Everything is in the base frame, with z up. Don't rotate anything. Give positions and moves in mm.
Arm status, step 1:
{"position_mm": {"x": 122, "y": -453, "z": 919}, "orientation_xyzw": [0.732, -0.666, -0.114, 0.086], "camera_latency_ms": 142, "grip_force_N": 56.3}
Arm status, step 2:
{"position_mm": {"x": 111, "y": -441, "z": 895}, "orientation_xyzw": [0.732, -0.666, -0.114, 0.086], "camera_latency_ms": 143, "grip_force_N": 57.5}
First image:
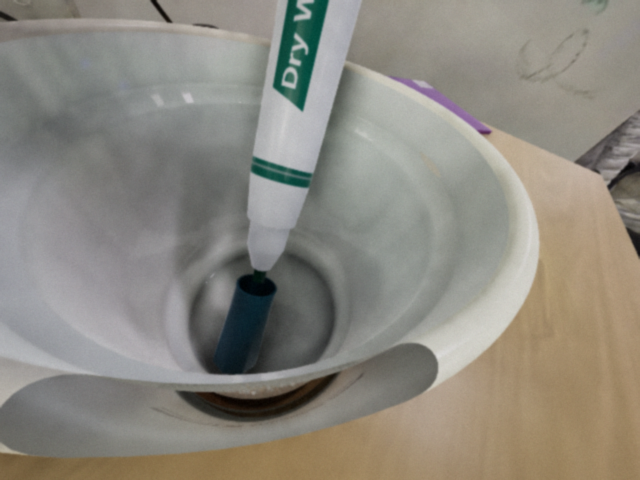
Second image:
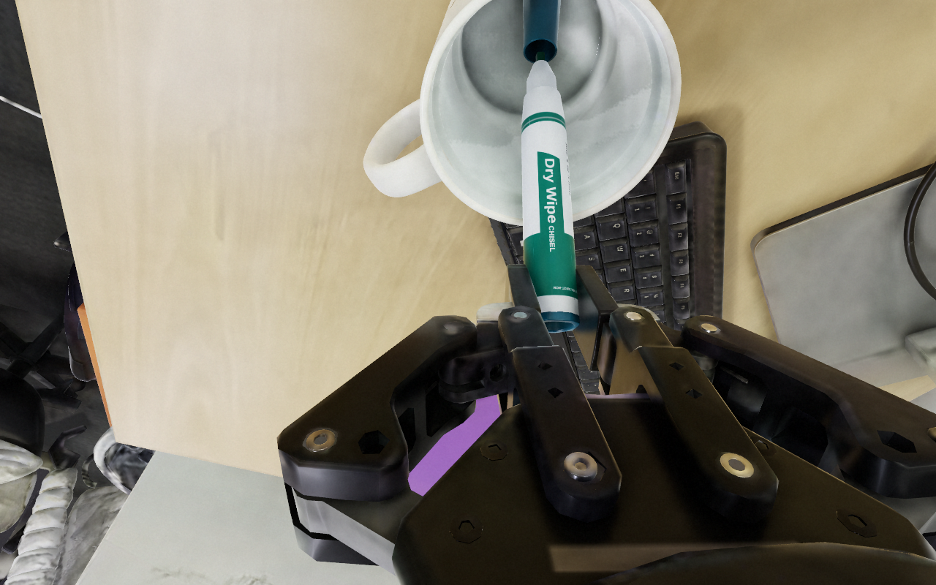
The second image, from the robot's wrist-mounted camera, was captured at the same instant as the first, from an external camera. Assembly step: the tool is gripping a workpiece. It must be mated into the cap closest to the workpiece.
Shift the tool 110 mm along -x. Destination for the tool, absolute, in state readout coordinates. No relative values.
{"x": 1, "y": -441, "z": 895}

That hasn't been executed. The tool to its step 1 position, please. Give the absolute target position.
{"x": 122, "y": -453, "z": 919}
